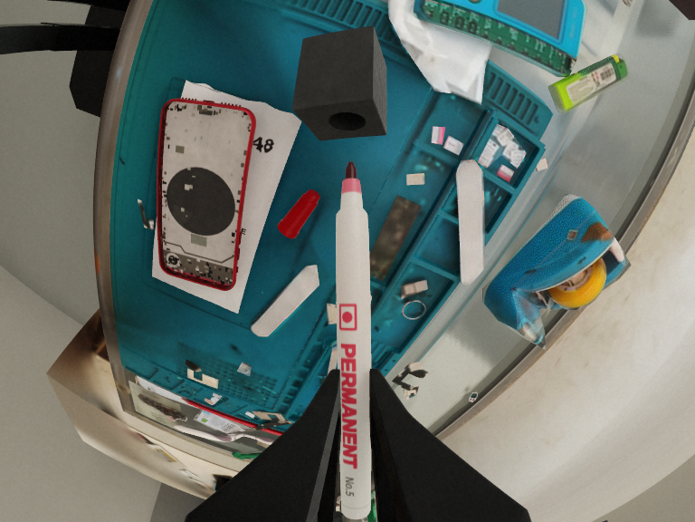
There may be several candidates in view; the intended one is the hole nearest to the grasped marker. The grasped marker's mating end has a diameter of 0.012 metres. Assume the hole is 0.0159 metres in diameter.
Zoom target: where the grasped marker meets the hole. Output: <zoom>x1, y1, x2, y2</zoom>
<zoom>250, 50, 450, 250</zoom>
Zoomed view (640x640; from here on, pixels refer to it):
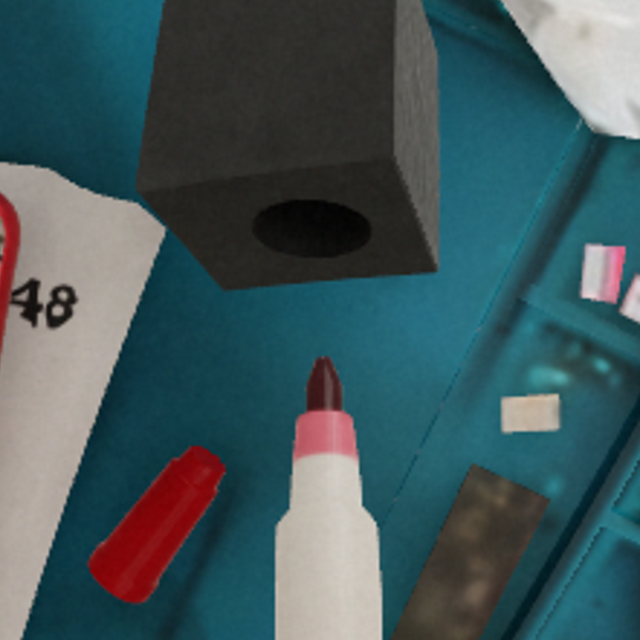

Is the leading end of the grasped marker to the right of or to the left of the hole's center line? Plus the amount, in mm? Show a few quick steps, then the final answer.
Leading end at [323, 356], hole at [311, 230]
Gap along the axis ≈ 20.5 mm
Pushed straight in, it lands at [330, 214]
Its miss has a component of 17.5 px to the right
Scale that way ≈ 7.67 px/mm
Offset = 17.5 / 7.67 = 2.3 mm
So: right, 2.3 mm

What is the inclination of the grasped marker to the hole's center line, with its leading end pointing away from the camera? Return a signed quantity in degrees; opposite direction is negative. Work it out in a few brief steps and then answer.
If it were straight, the grasped marker would be seen about 67° from end-on
It's seen about 65° from end-on
Its tail end leans 67 - 65 = 2° nearer to the camera, so its leading end points further from the camera
So: 2

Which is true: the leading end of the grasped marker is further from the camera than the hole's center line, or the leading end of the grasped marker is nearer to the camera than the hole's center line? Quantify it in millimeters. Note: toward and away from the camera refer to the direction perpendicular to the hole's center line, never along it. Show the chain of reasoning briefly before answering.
Leading end at [323, 356], hole at [311, 230]
Gap along the axis ≈ 20.5 mm
Pushed straight in, it lands at [330, 214]
Its miss has a component of 17.1 px nearer to the camera
Scale that way ≈ 3.75 px/mm
Offset = 17.1 / 3.75 = 4.6 mm
So: nearer, 4.6 mm

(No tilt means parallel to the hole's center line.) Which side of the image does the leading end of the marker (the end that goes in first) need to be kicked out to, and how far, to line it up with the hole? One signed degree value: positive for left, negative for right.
-4°

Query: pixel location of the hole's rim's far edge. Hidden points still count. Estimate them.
[310, 258]

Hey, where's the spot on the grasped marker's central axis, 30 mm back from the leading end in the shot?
[328, 596]

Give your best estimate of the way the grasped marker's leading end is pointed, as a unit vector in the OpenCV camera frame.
[-0.02, -0.99, 0.11]

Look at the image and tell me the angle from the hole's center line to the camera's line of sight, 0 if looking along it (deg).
60 deg
